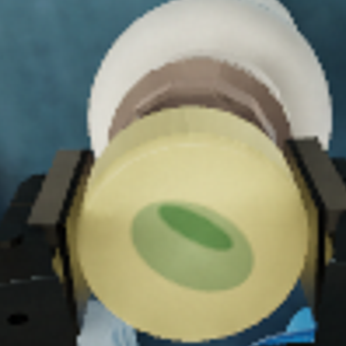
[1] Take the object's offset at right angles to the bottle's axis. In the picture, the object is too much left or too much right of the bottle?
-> Too much right
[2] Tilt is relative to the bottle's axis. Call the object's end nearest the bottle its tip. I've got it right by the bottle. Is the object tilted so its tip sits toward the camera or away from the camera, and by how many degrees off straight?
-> Tip toward the camera, 4.1°
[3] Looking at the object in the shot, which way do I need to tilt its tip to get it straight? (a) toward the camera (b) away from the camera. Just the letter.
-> b
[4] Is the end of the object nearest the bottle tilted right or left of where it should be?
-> left
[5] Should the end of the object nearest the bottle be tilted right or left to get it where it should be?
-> right
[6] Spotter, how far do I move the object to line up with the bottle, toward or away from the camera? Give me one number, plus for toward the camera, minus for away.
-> +4 mm
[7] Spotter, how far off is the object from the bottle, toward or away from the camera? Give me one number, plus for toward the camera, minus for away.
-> -4 mm
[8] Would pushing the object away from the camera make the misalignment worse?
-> Yes
